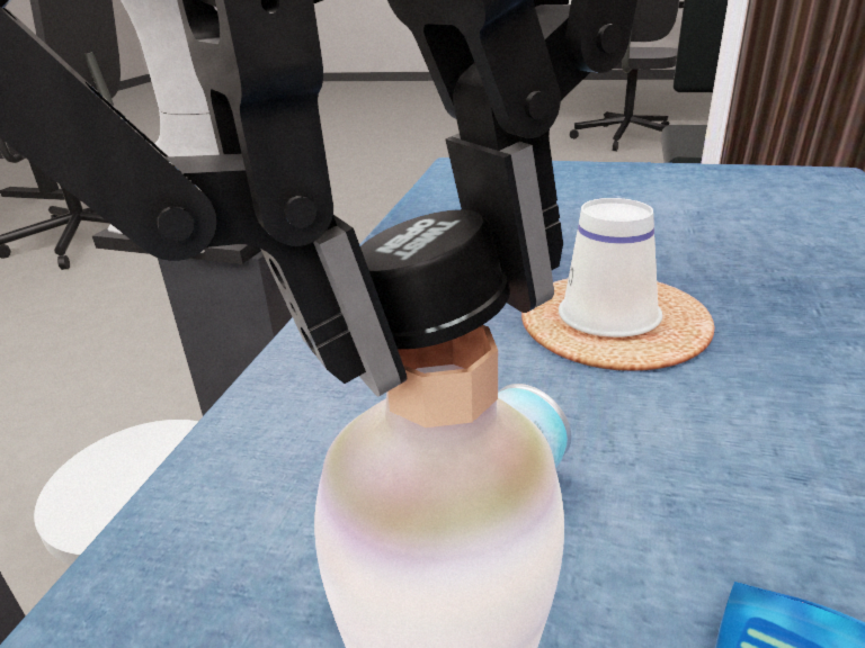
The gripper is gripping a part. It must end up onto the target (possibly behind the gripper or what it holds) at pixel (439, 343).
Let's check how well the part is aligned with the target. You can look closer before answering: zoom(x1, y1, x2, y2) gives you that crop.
zoom(330, 190, 560, 420)
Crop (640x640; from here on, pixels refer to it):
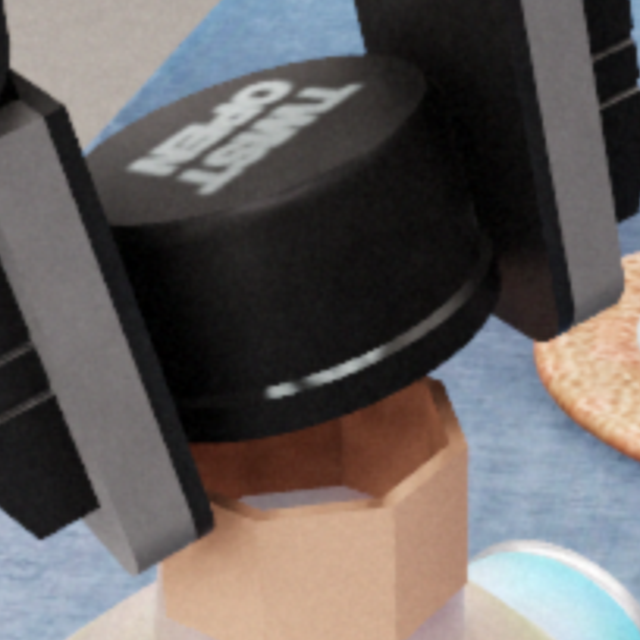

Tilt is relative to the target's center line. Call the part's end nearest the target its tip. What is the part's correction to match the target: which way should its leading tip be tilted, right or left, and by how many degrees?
Left, 14.6 degrees

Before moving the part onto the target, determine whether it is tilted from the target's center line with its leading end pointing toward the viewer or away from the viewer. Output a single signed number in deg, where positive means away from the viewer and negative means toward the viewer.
-2.8

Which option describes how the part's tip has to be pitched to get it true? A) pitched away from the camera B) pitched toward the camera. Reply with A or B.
A

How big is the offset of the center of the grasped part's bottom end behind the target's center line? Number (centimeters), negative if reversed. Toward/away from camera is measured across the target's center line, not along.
0.00

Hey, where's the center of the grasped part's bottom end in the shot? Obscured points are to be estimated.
(301,329)

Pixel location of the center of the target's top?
(303,428)

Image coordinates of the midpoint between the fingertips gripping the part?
(310,329)

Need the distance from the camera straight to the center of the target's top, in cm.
14.7 cm

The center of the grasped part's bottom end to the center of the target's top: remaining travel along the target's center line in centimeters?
0.93 cm

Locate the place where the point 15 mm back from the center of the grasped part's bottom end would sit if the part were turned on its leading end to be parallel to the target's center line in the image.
(292,155)

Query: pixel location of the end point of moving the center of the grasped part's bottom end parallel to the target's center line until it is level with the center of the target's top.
(306,428)
